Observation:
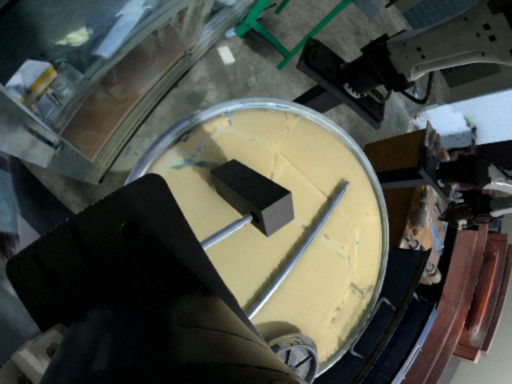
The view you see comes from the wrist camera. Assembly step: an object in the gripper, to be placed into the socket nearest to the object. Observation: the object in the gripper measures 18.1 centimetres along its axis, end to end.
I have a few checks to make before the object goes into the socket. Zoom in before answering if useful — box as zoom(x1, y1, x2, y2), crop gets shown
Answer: zoom(190, 160, 290, 260)
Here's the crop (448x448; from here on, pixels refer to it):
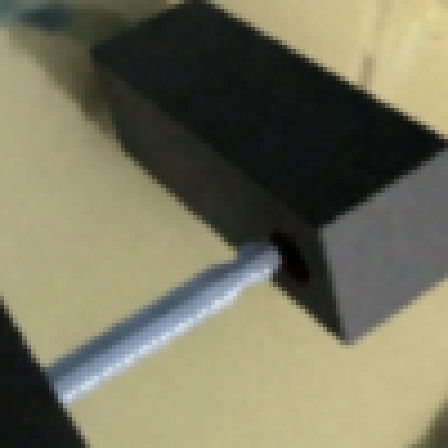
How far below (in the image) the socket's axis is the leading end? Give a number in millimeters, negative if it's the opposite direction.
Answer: -2.3
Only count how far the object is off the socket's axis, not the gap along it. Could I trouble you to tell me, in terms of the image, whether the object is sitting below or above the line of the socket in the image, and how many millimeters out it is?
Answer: Above, 2.3 mm
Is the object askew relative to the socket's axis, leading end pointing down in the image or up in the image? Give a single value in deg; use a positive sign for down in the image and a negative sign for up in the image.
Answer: 0
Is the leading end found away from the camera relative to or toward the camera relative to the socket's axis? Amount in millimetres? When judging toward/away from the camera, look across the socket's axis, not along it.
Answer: Unclear from this view: probably between 9.0 mm toward and 2.0 mm away. A closer look or another angle would help.
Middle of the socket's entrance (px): x=289, y=257
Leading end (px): x=272, y=252
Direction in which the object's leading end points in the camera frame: [0.79, -0.47, 0.39]
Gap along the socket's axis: 3.1 mm
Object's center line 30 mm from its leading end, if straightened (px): x=124, y=344
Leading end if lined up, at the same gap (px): x=275, y=266
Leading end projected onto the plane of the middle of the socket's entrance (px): x=286, y=243
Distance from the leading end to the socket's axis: 3.5 mm
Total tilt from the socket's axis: 0 deg
